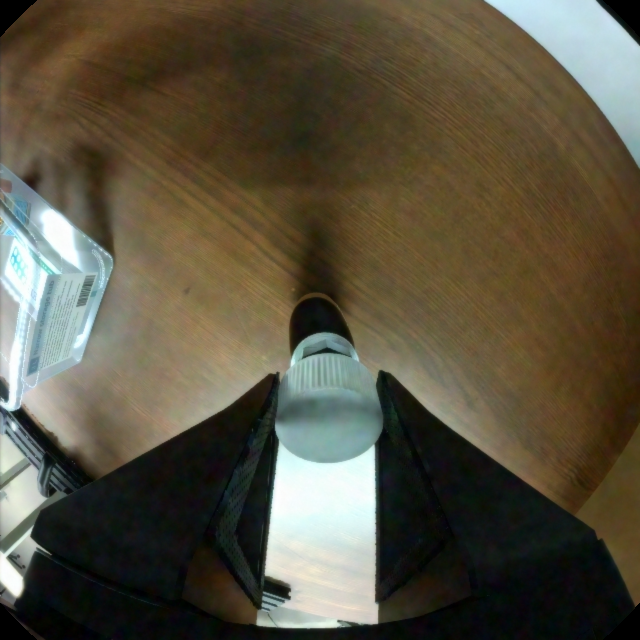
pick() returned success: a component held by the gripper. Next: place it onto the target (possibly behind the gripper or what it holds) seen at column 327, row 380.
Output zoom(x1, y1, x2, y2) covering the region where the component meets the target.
zoom(240, 300, 400, 460)
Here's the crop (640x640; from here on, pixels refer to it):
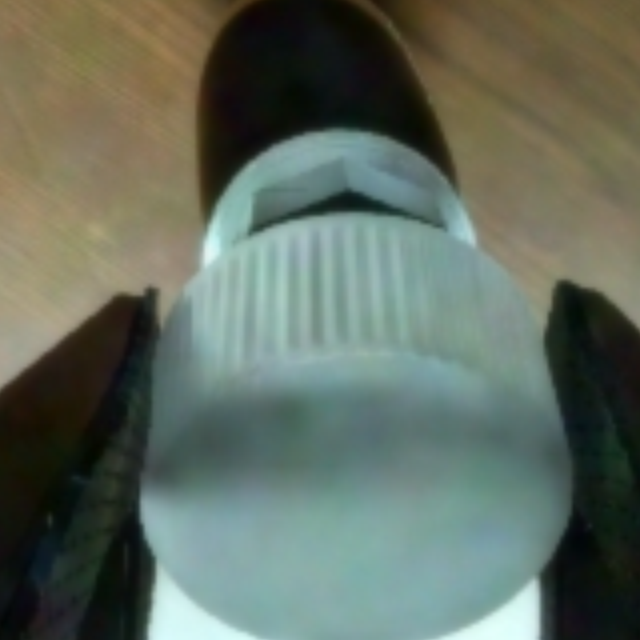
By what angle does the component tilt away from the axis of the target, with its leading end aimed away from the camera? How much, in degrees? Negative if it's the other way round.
-14
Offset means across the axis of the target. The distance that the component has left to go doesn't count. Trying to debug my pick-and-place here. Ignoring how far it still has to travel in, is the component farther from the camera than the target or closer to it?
Closer
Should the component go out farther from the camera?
Yes
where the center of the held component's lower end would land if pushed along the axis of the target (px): (340, 305)
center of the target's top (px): (348, 321)
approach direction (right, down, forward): [-0.02, -0.16, 0.99]
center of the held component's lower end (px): (349, 379)
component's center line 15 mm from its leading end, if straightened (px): (360, 468)
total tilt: 14°
